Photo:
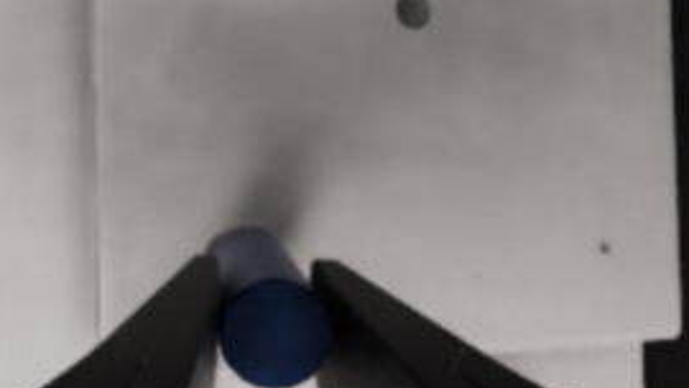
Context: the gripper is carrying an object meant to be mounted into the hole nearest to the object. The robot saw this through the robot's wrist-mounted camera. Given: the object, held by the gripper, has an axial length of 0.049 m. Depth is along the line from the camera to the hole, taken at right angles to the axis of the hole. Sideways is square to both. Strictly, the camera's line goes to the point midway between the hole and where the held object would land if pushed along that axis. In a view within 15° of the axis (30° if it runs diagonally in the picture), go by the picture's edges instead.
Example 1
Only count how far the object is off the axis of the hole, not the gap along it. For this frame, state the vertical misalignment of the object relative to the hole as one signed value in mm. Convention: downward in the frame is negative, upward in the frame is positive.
+1.1 mm

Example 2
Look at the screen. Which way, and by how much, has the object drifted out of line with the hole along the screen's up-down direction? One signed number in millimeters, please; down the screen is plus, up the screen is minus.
-1.1 mm
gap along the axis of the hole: 2.6 mm
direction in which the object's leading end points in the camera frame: [0.01, -0.07, 1.00]
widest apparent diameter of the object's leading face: 74 px
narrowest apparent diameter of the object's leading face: 72 px
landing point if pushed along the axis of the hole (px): (246, 261)
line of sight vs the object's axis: 13°
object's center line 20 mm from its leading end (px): (259, 285)
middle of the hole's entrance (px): (240, 264)
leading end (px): (250, 262)

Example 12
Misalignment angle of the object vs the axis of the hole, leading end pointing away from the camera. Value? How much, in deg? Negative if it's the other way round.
10

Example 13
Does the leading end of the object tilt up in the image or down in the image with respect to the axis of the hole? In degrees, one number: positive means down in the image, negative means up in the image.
-10

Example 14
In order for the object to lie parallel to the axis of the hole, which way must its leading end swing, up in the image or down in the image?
down

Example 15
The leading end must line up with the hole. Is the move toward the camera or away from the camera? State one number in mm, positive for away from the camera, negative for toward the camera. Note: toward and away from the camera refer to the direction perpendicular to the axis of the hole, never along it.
-1.2

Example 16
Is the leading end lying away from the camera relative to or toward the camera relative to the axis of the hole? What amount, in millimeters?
away, 1.2 mm
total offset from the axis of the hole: 1.6 mm
